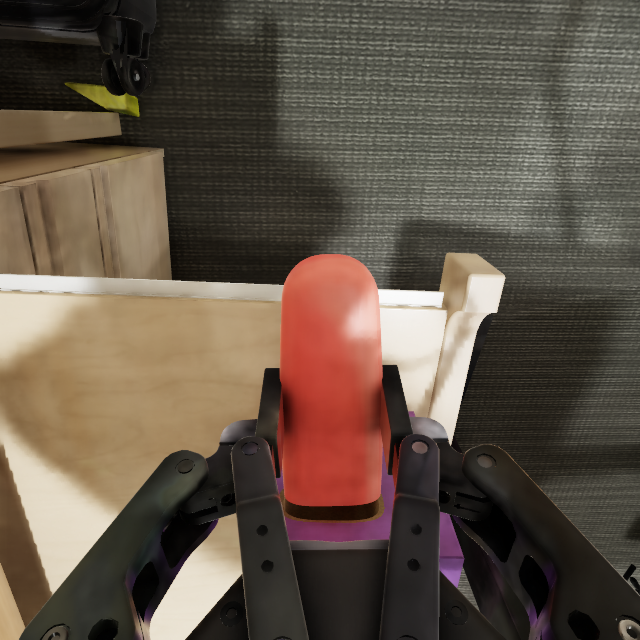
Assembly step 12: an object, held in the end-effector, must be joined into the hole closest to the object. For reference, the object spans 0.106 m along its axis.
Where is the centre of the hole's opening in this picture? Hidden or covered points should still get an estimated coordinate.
(331, 501)
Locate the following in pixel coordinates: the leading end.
(332, 488)
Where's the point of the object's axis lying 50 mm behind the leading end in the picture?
(331, 394)
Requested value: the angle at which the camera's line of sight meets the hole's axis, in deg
44°
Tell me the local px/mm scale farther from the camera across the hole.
1.7
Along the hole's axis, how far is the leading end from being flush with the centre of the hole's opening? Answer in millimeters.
12.0 mm
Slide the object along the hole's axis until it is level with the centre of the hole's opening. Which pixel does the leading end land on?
(331, 508)
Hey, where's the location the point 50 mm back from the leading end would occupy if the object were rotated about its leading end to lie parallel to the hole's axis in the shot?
(338, 392)
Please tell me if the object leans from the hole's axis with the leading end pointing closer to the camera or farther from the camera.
farther
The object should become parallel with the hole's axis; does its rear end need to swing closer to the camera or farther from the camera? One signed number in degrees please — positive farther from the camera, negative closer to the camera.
+2
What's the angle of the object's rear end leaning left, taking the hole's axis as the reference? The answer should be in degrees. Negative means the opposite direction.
+3
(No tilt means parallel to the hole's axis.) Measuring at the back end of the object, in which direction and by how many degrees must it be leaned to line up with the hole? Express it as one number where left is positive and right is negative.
-3°
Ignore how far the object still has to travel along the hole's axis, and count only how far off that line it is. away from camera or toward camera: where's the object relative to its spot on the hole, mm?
toward camera, 4.3 mm
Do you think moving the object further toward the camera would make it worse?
Yes
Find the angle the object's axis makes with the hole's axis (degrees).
4°
